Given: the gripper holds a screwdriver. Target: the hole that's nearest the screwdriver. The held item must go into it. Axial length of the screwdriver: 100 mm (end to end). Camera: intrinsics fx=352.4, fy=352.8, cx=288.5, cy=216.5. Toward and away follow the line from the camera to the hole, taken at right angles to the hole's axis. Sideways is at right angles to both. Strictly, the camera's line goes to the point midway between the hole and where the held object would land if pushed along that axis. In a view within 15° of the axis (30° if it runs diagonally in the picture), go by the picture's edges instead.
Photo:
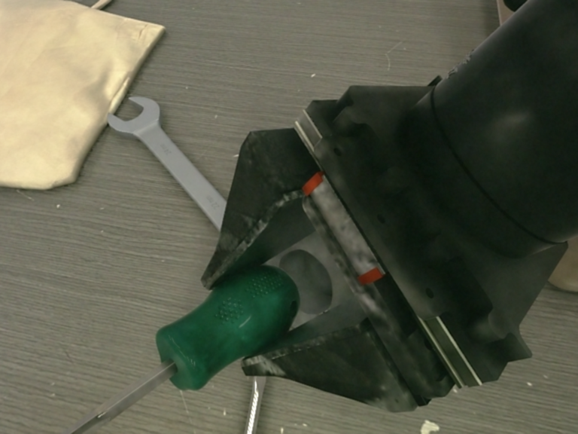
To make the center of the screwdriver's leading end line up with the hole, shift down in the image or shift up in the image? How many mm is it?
3.1 mm down

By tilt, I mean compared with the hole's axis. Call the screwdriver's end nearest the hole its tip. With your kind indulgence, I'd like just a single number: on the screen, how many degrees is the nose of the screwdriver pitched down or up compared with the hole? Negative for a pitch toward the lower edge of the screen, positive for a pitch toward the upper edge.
+3.5°

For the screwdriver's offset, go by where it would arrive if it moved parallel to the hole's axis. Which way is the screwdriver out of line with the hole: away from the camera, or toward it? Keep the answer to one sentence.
It is out of line toward the camera.

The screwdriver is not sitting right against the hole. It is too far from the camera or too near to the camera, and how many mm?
Too near to the camera, by 2.6 mm.

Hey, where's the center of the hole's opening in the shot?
(304, 282)

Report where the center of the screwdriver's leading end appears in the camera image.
(281, 288)

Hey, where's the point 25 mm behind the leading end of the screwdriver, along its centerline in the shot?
(243, 315)

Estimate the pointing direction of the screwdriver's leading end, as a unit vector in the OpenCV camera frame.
[0.63, -0.31, 0.71]

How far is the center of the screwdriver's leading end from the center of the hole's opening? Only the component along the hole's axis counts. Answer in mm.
17.9 mm

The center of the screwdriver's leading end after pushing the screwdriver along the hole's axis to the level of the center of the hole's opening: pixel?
(304, 275)

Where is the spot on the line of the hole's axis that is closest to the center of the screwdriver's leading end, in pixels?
(281, 296)
